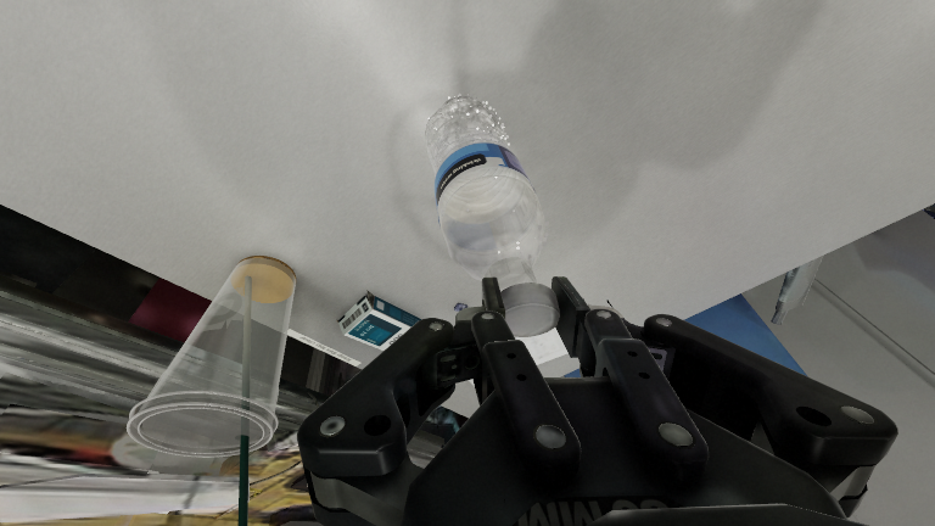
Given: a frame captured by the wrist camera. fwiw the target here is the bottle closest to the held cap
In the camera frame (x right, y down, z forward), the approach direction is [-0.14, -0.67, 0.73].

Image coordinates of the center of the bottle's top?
(512, 288)
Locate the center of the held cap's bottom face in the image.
(524, 300)
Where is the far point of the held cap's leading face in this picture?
(530, 316)
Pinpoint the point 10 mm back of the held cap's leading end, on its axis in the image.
(527, 318)
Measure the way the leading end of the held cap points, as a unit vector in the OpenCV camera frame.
[-0.02, -0.76, 0.65]
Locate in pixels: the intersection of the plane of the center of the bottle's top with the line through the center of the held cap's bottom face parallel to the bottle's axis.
(520, 289)
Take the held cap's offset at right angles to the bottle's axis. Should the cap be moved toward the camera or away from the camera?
toward the camera
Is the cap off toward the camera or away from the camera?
away from the camera
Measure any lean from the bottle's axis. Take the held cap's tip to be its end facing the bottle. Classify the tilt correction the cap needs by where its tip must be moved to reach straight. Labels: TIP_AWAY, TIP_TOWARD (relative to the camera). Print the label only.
TIP_AWAY
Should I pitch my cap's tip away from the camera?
Yes.
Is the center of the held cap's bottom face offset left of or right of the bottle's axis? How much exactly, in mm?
right, 3.6 mm
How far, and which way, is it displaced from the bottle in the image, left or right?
3.6 mm right
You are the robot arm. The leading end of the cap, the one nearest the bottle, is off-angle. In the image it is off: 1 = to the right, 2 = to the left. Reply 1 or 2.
1
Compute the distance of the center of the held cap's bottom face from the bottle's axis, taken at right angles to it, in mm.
4.4 mm
